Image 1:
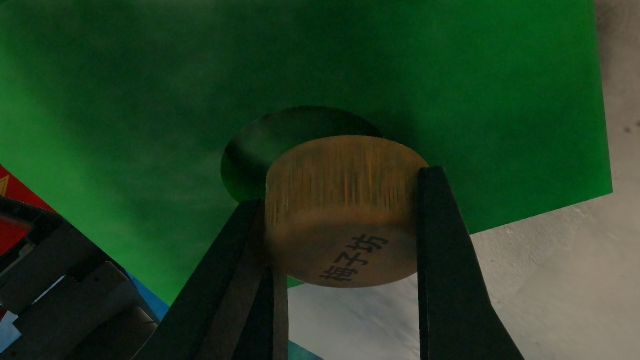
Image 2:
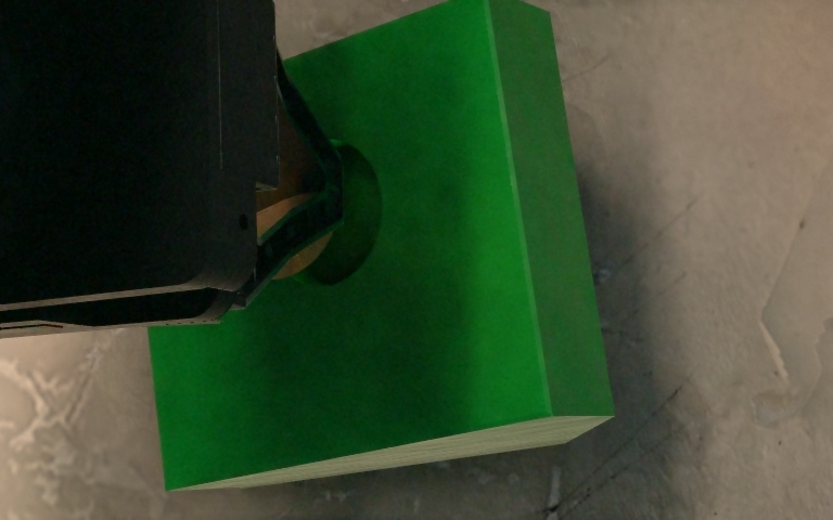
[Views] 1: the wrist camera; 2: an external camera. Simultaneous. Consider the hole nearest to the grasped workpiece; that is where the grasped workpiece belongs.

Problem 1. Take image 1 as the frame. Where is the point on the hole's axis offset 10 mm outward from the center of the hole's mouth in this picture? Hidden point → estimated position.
(310, 210)
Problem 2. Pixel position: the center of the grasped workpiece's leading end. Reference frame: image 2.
(279, 212)
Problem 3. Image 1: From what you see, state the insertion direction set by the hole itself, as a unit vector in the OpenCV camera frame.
[-0.08, -0.74, 0.66]
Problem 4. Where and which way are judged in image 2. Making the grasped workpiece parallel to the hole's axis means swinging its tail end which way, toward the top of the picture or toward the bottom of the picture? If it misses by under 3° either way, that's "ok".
down
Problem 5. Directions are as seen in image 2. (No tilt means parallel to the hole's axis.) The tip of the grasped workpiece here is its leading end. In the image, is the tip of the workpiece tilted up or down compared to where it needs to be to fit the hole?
down
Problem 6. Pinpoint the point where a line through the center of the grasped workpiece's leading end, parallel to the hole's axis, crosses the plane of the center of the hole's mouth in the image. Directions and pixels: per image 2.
(294, 215)
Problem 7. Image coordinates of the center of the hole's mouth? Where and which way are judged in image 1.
(306, 169)
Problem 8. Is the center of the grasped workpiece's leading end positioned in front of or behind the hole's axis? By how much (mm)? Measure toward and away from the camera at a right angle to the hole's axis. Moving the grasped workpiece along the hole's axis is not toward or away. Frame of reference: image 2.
behind, 7 mm
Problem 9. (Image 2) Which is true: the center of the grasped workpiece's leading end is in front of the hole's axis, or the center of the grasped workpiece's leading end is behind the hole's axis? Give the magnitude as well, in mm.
behind, 7 mm
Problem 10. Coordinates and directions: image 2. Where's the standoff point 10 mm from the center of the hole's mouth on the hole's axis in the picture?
(293, 207)
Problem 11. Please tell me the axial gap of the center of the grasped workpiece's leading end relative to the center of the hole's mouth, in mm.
5 mm
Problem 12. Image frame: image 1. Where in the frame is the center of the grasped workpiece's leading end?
(348, 182)
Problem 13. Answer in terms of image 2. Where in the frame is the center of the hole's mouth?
(321, 212)
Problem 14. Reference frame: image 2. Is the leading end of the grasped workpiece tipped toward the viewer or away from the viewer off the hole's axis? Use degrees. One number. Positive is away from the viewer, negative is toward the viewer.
+5
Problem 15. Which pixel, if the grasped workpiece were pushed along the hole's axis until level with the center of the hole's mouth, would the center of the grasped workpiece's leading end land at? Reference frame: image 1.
(345, 161)
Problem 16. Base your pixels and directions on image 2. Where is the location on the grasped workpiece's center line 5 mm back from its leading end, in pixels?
(267, 206)
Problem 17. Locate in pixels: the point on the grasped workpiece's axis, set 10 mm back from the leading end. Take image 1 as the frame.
(349, 230)
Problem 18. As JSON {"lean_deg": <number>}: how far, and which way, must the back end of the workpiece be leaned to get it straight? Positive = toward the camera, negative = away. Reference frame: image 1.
{"lean_deg": 10}
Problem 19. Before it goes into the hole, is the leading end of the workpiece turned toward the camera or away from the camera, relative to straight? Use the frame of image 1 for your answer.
toward
